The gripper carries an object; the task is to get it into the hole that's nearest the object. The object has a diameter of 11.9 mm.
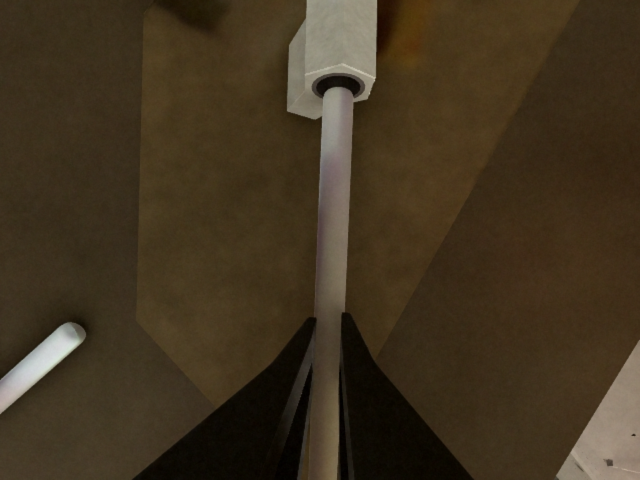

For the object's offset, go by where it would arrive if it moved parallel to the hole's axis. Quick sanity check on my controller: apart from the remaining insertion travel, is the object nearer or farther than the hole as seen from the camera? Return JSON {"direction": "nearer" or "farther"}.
{"direction": "farther"}

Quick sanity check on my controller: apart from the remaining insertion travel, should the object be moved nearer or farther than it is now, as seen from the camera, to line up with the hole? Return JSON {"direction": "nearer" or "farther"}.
{"direction": "nearer"}

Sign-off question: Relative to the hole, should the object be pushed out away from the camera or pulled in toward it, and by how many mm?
In toward the camera, 3.2 mm

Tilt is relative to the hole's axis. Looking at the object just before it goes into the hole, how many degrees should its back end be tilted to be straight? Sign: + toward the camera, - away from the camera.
-4.6°

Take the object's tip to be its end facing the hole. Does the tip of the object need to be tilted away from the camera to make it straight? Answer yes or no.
no

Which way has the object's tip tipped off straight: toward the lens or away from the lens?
Away from the lens, by 4.6°.
